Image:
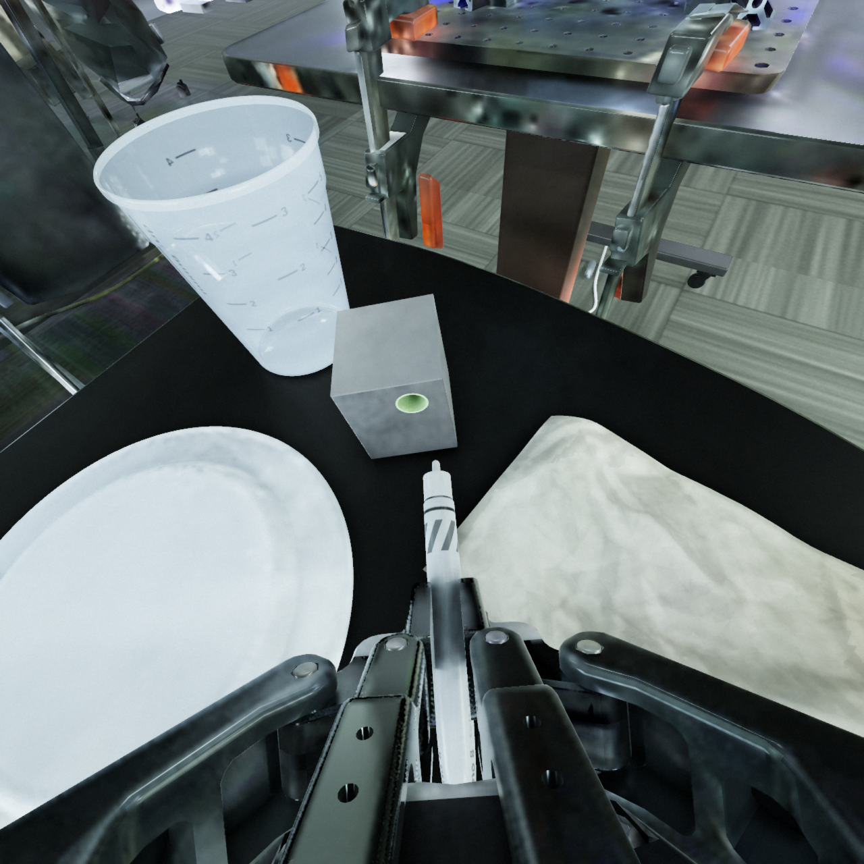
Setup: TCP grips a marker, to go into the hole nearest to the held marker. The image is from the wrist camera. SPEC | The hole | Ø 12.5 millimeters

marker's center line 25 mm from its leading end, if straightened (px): [440, 519]
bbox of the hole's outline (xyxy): [397, 394, 426, 411]
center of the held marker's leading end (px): [435, 460]
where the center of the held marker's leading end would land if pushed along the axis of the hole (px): [431, 409]
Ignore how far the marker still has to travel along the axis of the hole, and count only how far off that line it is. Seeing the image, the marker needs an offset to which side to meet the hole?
The left
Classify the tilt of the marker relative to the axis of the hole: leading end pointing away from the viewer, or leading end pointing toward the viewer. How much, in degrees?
1° away
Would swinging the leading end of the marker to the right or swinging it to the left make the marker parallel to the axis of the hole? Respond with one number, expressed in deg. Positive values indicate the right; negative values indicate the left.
-1
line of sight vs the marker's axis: 62°
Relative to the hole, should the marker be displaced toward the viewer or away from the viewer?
Toward the viewer
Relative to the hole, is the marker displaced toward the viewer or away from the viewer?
Away from the viewer
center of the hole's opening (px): [412, 403]
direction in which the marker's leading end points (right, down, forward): [-0.06, -0.84, 0.54]
